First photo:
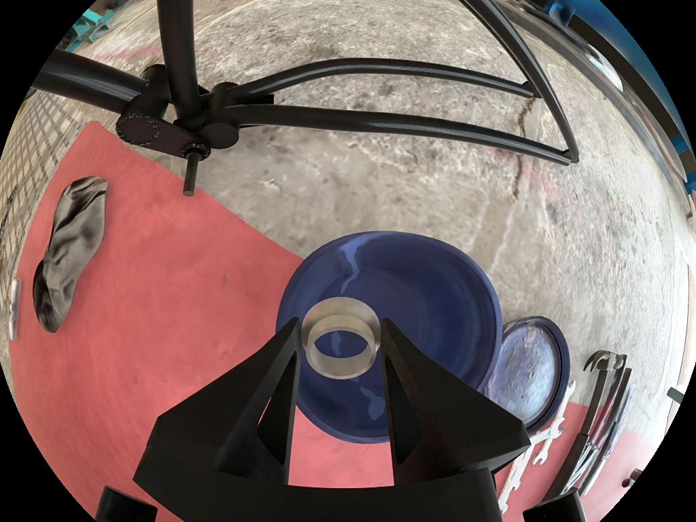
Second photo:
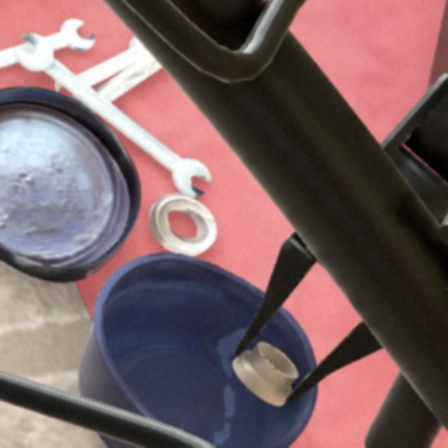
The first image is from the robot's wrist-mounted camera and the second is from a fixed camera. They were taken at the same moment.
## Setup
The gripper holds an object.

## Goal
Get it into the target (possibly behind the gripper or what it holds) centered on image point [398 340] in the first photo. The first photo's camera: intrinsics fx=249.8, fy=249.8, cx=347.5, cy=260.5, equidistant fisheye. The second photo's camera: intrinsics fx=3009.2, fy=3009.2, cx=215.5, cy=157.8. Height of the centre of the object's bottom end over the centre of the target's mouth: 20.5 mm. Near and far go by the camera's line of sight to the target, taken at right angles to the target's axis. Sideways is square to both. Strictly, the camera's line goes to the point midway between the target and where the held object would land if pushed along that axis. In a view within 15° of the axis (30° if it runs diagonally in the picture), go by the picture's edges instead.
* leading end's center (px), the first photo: (341, 331)
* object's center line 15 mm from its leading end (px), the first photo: (341, 350)
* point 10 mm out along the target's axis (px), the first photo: (402, 342)
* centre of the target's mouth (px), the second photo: (206, 355)
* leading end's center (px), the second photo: (258, 382)
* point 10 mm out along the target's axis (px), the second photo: (213, 346)
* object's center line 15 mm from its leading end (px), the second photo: (274, 363)
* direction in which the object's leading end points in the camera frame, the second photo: [-0.62, 0.73, 0.29]
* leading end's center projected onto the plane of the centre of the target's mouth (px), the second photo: (243, 400)
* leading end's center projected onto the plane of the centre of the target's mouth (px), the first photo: (340, 328)
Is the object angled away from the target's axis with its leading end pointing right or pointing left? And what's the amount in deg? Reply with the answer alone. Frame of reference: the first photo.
right, 1°
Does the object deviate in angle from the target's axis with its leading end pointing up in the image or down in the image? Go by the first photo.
up
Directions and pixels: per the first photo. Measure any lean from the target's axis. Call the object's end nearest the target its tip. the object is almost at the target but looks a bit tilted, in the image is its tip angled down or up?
its tip is angled up.
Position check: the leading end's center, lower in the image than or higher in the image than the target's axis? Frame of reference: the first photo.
higher
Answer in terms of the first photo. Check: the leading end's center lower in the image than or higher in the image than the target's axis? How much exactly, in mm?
higher, 7.6 mm
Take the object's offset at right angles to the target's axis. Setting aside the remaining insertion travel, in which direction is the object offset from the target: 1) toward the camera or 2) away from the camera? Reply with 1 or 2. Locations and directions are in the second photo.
1
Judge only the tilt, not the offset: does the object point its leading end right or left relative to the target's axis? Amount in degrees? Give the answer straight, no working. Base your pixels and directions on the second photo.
left, 2°
